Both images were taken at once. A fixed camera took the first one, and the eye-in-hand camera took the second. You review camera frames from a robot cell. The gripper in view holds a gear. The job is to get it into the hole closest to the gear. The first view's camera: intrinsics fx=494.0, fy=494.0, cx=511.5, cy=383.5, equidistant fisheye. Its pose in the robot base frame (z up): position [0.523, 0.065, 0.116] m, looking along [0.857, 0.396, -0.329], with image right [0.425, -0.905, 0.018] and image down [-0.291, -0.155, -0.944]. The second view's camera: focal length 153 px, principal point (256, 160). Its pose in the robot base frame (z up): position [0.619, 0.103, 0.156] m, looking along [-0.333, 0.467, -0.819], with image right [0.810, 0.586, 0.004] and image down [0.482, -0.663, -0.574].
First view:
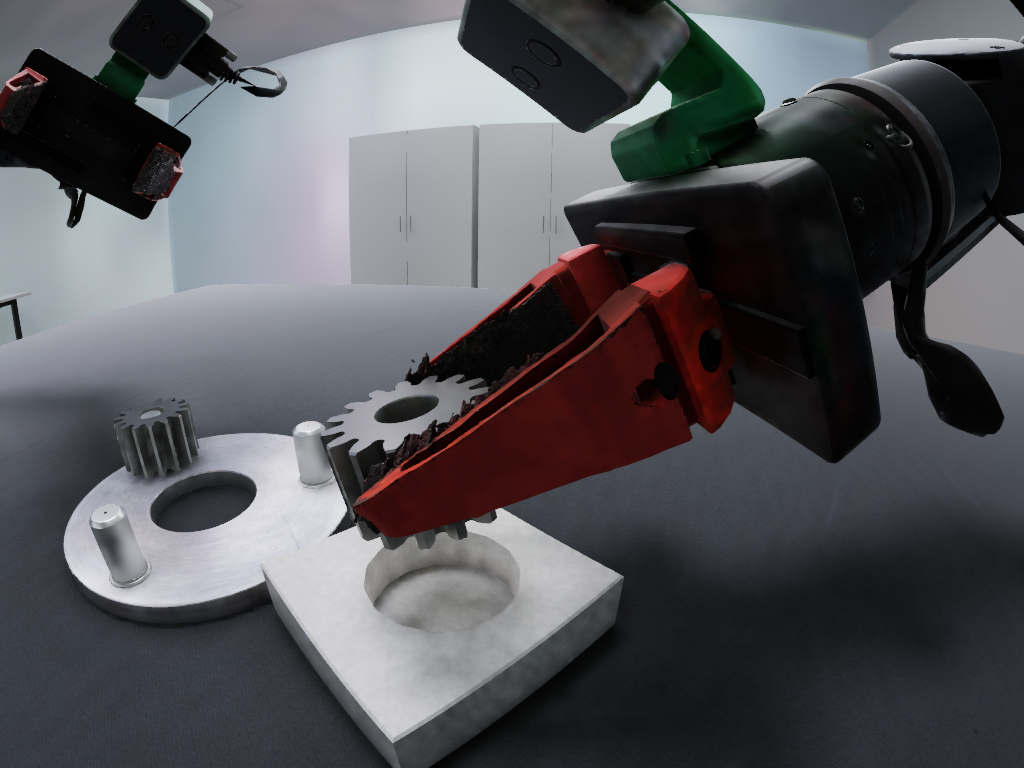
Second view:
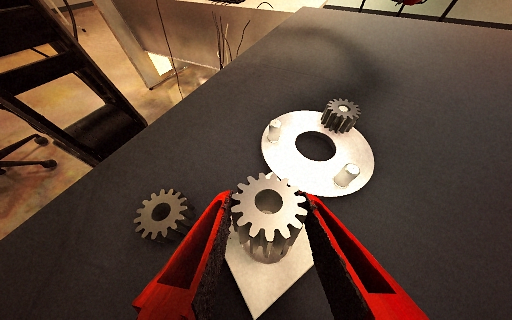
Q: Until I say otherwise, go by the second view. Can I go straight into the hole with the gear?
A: Not yet. Swing the gear's top 12 deg toward the bottom of the picture, pivoting on its leading end. Move the gear 2 mm to the right. Then guide it straight in.
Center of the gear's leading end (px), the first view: (433, 498)
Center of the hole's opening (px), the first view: (441, 574)
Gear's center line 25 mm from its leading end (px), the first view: (406, 409)
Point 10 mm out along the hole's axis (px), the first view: (439, 547)
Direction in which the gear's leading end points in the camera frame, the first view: [0.18, 0.92, 0.34]
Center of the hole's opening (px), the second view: (266, 230)
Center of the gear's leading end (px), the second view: (265, 221)
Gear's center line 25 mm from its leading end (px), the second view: (268, 201)
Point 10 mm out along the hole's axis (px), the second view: (267, 228)
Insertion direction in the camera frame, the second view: [0.00, 0.57, 0.82]
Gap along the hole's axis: 28 mm
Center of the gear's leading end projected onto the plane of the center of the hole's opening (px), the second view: (263, 229)
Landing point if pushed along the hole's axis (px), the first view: (439, 580)
